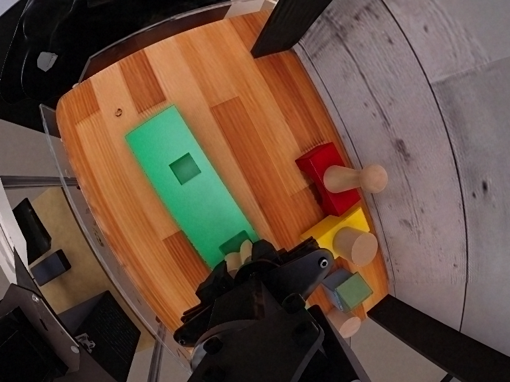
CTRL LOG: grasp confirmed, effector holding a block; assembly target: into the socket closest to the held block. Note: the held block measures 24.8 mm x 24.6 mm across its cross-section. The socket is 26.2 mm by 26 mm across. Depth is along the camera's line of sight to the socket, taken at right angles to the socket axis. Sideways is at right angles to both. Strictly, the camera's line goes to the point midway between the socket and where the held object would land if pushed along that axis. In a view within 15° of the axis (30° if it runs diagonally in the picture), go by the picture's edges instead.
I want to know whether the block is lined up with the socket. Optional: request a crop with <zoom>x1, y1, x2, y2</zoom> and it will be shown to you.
<zoom>200, 210, 300, 310</zoom>
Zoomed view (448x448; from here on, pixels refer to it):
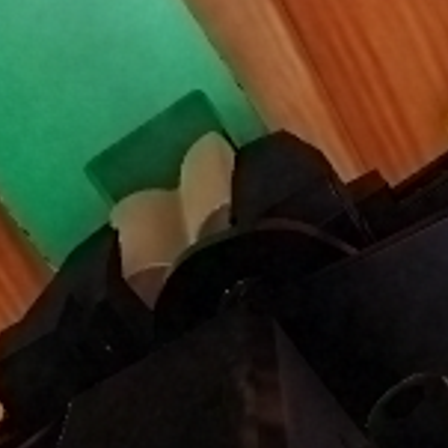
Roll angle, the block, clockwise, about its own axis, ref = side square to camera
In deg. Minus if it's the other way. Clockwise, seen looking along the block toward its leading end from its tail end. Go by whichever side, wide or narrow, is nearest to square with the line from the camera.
-29.8
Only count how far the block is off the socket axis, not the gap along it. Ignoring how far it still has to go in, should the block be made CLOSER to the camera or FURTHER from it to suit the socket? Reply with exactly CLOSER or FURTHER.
CLOSER
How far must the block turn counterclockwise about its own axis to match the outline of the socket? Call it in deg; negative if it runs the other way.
-8.1
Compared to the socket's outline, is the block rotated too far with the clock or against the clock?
against
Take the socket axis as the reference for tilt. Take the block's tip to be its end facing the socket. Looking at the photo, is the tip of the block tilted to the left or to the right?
To the right.
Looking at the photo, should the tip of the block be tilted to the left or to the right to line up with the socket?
To the left.
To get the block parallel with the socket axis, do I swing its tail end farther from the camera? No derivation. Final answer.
no
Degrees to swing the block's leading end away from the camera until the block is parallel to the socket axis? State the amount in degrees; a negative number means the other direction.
6.6
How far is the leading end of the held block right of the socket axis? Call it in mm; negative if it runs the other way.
0.9
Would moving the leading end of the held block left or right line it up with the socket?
left
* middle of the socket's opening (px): [179, 183]
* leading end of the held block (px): [204, 215]
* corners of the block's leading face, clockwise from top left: [106, 210], [213, 125], [300, 217], [196, 296]
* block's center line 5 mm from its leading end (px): [207, 229]
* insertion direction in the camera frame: [-0.23, -0.04, 0.97]
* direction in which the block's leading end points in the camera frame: [-0.14, -0.22, 0.97]
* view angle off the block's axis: 29.8°
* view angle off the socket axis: 19.6°
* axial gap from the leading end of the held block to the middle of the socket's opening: 4.9 mm
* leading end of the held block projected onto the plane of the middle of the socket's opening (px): [199, 206]
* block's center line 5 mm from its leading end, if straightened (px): [210, 224]
